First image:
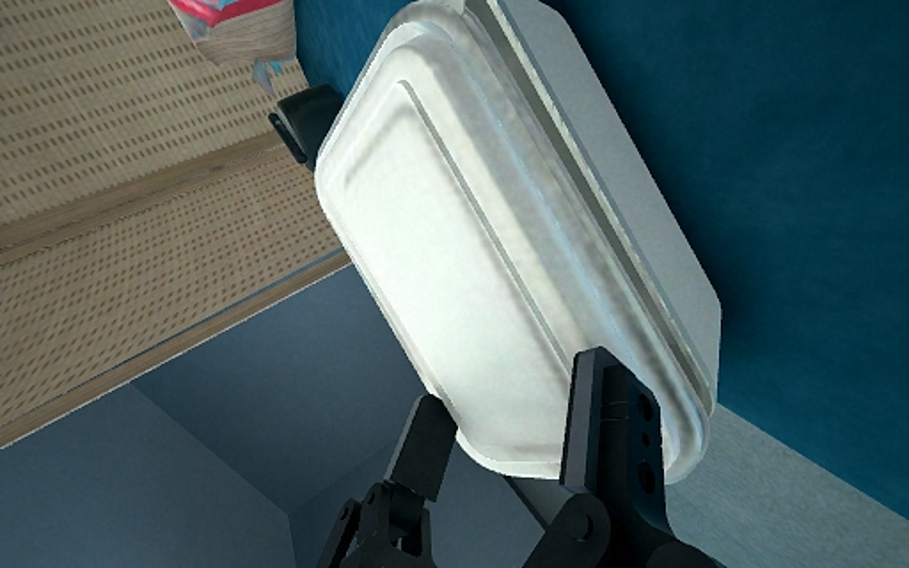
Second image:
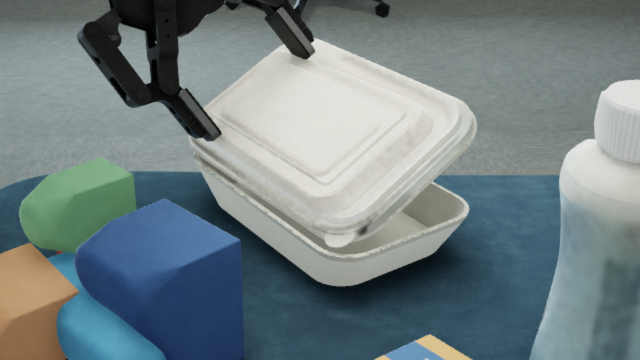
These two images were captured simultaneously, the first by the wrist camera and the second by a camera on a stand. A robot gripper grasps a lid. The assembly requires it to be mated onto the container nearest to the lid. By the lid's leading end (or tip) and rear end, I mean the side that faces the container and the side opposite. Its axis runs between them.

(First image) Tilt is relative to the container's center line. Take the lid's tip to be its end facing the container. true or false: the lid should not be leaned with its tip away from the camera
true

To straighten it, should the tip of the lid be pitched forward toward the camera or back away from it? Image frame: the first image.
The tip should be pitched forward toward the camera.

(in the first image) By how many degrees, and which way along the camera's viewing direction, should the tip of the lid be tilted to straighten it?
27° toward the camera

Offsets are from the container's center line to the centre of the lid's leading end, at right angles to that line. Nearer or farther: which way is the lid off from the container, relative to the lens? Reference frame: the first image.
Farther

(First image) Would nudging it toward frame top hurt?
No

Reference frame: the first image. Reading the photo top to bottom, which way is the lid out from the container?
Toward the bottom
